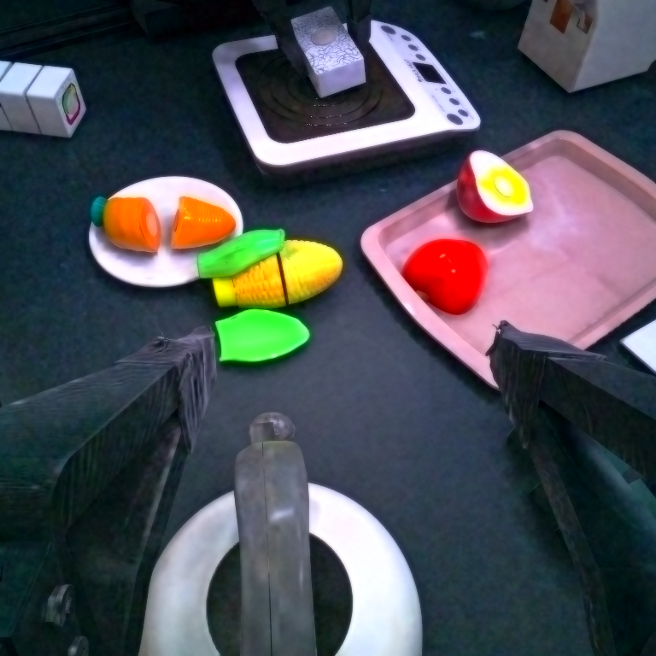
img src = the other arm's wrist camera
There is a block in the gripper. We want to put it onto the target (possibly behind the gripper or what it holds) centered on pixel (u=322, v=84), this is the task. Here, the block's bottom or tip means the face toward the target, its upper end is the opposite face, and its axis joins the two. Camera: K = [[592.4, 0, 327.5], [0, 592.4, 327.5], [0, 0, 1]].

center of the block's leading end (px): x=327, y=62
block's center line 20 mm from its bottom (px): x=323, y=39
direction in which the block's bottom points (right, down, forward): [0.13, 0.49, 0.86]
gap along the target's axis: 5.9 mm
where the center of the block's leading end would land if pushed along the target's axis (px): x=327, y=69
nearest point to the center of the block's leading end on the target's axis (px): x=322, y=77
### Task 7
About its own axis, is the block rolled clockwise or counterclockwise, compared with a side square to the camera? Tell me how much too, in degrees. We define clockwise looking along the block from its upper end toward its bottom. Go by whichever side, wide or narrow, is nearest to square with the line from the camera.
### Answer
counterclockwise, 14 deg
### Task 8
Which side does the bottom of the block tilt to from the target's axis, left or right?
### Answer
right
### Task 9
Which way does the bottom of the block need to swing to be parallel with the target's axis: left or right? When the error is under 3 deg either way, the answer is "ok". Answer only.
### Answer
left
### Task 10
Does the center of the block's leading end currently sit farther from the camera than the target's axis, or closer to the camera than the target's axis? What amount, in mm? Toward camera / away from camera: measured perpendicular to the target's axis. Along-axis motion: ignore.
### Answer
farther, 19.0 mm
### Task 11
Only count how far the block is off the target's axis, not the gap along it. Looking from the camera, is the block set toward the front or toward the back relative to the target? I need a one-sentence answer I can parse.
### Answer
It is set toward the back.
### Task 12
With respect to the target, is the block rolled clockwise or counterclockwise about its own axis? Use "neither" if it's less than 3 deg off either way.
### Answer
neither
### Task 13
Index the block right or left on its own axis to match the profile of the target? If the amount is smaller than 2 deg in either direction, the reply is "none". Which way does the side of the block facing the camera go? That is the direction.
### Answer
none
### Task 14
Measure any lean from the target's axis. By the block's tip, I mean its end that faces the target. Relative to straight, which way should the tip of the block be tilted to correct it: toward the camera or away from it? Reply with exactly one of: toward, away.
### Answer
toward
